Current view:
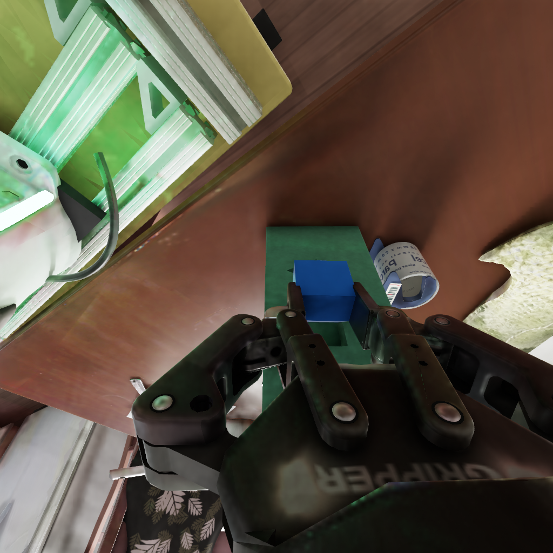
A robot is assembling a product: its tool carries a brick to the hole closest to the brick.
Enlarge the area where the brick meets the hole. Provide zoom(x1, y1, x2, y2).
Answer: zoom(260, 260, 400, 400)
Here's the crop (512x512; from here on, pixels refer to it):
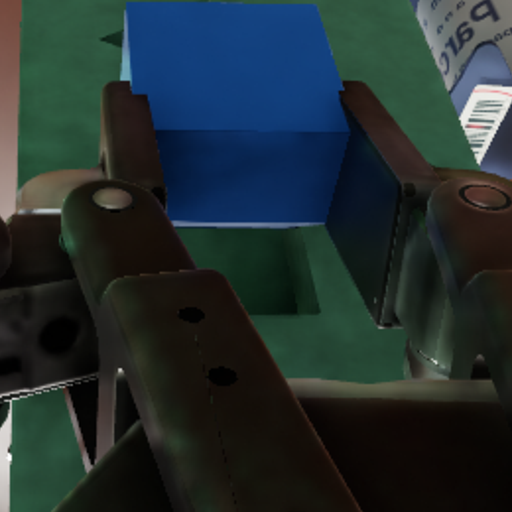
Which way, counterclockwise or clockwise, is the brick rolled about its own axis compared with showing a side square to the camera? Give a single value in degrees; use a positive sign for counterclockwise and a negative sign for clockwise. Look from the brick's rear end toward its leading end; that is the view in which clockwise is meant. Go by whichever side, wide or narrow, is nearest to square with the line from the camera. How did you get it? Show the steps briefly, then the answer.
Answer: Across its leading end, its midline runs from [135, 170] to [298, 172]
Square to the camera, that would run from [136, 158] to [299, 184]
So it's rolled about 12° counterclockwise
Answer: 12
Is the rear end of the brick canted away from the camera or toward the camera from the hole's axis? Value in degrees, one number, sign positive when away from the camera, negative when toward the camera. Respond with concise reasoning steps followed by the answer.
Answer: If it were straight, the brick would be seen about 43° from end-on
It's seen about 46° from end-on
Its rear end leans 46 - 43 = 3° away from the camera, so its leading end points toward the camera
Answer: 3
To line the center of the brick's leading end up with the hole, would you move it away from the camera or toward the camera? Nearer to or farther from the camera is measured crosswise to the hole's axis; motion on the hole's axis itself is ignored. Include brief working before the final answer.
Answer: Leading end at [216, 171], hole at [206, 234]
Gap along the axis ≈ 26.3 mm
Pushed straight in, it lands at [202, 267]
Its miss has a component of 33.6 px toward the camera
Scale that way ≈ 4.17 px/mm
Offset = 33.6 / 4.17 = 8.1 mm
Answer: away
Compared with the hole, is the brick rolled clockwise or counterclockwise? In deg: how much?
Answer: clockwise, 1°
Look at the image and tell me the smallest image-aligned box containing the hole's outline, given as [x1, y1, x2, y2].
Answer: [105, 162, 321, 316]
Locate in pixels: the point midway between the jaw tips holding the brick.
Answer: [226, 130]
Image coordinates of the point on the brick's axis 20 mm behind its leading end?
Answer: [230, 80]
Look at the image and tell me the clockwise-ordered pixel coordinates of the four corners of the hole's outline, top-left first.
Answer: [105, 164], [285, 162], [321, 314], [114, 316]
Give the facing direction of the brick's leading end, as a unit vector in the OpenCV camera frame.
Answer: [-0.01, 0.78, 0.62]
